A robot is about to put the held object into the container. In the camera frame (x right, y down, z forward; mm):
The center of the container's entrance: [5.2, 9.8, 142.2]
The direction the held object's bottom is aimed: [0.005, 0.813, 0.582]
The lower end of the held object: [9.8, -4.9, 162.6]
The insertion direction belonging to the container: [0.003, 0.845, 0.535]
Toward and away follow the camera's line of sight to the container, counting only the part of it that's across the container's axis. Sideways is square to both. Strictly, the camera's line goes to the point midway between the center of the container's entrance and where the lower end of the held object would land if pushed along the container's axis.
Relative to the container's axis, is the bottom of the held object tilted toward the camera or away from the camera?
Away

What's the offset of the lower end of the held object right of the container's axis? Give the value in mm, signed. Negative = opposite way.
3.2

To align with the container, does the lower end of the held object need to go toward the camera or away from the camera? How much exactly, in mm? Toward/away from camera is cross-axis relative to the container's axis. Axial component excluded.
Toward, 25.3 mm
